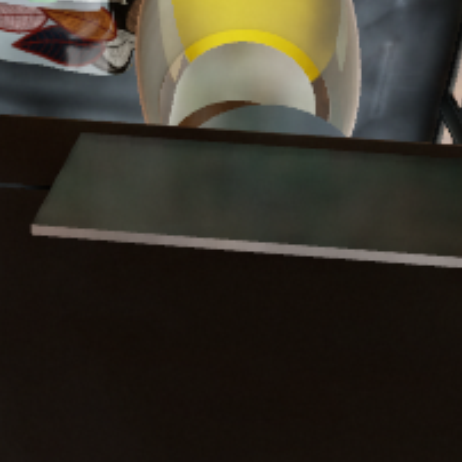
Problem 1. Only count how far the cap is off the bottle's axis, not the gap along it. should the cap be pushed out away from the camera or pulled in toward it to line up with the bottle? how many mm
pushed out away from the camera, 2.5 mm

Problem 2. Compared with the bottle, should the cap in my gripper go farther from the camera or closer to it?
It should go farther from the camera.

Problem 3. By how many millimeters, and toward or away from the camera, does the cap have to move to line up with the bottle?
2.5 mm away from the camera.

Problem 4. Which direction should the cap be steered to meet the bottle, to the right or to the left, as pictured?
It should be steered to the left.

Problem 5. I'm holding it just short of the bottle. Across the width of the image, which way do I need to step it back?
To the left.
